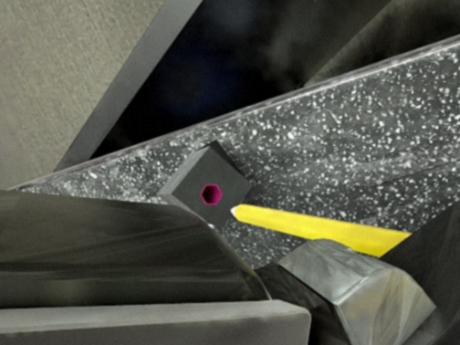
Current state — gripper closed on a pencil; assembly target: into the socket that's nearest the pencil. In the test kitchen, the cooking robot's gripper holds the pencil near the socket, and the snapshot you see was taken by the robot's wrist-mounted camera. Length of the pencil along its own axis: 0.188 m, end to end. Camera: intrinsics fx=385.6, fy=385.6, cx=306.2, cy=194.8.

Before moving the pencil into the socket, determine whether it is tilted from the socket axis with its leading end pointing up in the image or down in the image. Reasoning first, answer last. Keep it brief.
Leading end at (229, 209)
50 mm back along its center line: (296, 224)
If it were straight, that would be at (291, 212)
The difference has a component of 12.2 px down in the image
At about 3.17 px/mm, that's 12.2 / 3.17 = 3.8 mm
Its back end leans asin(3.8 / 50) = 4° that way, so its leading end points up in the image
=> Up
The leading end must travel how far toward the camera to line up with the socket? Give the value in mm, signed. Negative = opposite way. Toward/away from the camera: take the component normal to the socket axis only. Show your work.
Leading end at (229, 209), socket at (211, 194)
Gap along the axis ≈ 27.1 mm
Pushed straight in, it lands at (207, 208)
Its miss has a component of 3.8 px toward the camera
Scale that way ≈ 2.02 px/mm
Offset = 3.8 / 2.02 = 1.9 mm
=> -1.9
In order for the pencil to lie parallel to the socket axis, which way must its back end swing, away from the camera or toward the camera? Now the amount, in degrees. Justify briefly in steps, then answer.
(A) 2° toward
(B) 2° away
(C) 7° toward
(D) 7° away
If it were straight, the pencil would be seen about 23° from end-on
It's seen about 25° from end-on
Its back end leans 25 - 23 = 2° away from the camera, so its leading end points toward the camera
=> A
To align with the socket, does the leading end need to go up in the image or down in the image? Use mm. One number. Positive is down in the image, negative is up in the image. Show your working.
Leading end at (229, 209), socket at (211, 194)
Gap along the axis ≈ 27.1 mm
Pushed straight in, it lands at (207, 208)
Its miss has a component of 14.4 px down in the image
Scale that way ≈ 2.08 px/mm
Offset = 14.4 / 2.08 = 6.9 mm
=> -6.9
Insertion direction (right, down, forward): [-0.56, 0.02, 0.83]
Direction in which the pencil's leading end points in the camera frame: [-0.58, -0.06, 0.81]
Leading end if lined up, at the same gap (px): (233, 193)
